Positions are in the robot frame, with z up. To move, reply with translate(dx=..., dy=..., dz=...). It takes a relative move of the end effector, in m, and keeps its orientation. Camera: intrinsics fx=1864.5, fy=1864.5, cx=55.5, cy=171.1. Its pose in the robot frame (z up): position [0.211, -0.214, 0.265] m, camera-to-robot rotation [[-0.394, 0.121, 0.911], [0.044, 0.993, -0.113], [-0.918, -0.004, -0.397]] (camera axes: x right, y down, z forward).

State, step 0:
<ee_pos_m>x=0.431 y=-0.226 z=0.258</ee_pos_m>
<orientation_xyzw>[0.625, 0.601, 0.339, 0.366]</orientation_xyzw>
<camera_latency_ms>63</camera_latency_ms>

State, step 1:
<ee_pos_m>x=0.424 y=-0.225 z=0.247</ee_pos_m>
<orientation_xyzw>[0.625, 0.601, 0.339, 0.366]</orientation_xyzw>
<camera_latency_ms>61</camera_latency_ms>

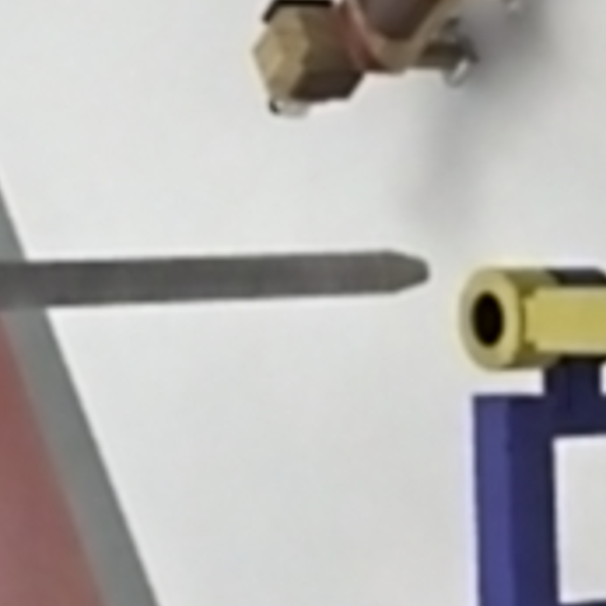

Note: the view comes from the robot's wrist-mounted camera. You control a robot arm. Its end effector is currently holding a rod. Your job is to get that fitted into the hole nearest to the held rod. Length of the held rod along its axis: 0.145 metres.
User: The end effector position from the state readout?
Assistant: x=0.424 y=-0.225 z=0.247
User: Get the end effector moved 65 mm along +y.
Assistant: translate(dx=0.000, dy=0.065, dz=0.000)
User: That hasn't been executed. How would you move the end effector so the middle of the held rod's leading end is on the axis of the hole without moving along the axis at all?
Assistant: translate(dx=-0.001, dy=0.007, dz=0.000)
